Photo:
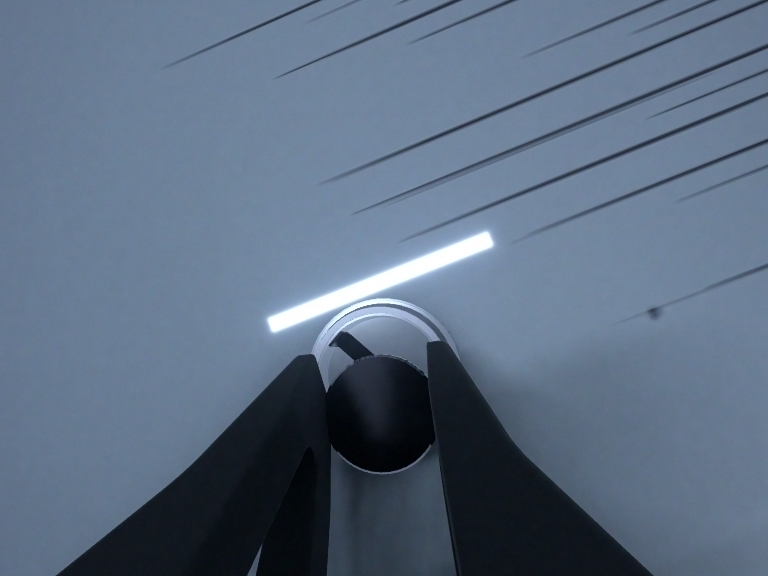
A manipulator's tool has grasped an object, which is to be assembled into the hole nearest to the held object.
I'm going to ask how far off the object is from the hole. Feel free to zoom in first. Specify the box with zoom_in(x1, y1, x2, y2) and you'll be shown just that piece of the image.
zoom_in(230, 170, 610, 550)
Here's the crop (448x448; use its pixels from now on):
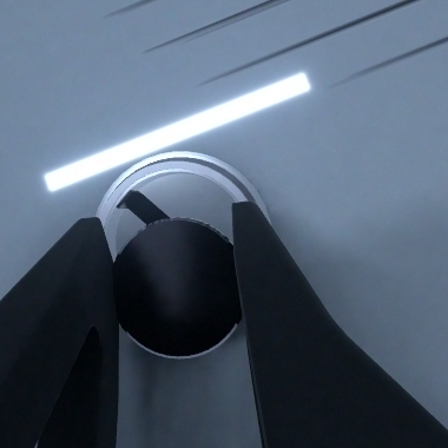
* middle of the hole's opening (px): (176, 244)
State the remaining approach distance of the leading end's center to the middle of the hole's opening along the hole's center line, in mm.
Unclear when looking along the axis: roughly 0 to 7 mm. A look from the side would help.
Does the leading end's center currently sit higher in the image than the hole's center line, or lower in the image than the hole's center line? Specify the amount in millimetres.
6 mm lower
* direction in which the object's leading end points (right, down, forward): [0.11, 0.10, 0.99]
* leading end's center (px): (179, 284)
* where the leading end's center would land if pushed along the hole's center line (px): (181, 283)
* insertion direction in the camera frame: [0.12, 0.10, 0.99]
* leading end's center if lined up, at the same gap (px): (174, 245)
